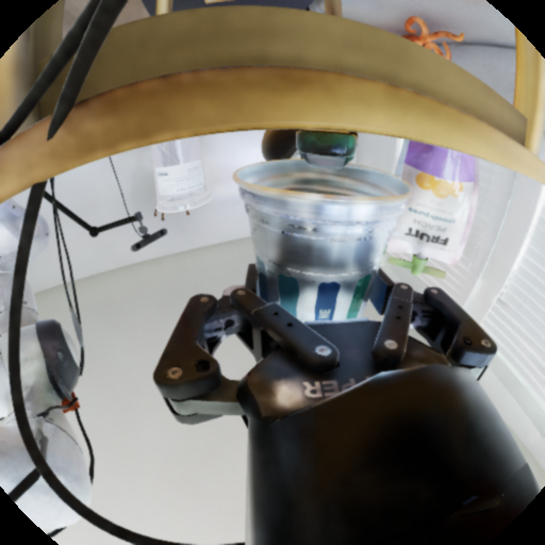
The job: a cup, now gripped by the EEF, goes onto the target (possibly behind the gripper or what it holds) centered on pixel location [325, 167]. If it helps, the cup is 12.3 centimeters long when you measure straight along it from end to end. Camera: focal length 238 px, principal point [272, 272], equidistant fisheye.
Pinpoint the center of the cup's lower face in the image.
[324, 170]
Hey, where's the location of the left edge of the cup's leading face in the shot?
[237, 167]
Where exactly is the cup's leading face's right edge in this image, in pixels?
[409, 182]
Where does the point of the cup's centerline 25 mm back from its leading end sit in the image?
[321, 213]
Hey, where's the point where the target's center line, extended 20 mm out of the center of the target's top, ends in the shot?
[323, 202]
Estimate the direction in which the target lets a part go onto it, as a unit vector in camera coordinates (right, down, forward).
[-0.03, -0.80, -0.59]
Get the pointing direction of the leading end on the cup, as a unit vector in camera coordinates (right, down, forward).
[-0.01, -0.82, -0.58]
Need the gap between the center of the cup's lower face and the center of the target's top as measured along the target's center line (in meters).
0.0021
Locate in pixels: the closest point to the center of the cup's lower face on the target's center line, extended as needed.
[325, 171]
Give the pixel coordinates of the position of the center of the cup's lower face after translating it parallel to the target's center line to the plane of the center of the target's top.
[324, 166]
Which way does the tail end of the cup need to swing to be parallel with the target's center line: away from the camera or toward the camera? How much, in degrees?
1° away
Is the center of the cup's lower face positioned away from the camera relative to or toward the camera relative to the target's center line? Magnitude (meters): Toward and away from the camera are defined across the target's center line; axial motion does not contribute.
Unclear from this view: probably between 0.0040 m toward and 0.0090 m away. A closer look or another angle would help.
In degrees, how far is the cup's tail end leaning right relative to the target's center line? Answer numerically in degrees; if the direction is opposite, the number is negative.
-1
